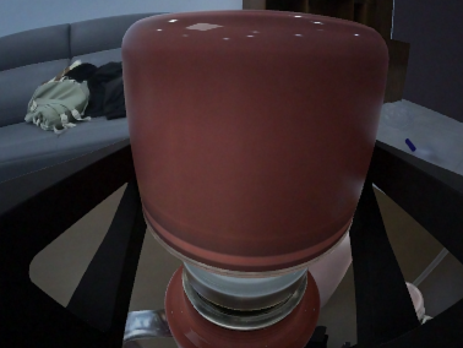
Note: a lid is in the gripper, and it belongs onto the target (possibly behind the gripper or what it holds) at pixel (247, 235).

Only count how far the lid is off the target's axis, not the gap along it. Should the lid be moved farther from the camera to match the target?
Yes
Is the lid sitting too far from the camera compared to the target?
No
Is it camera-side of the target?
Yes.
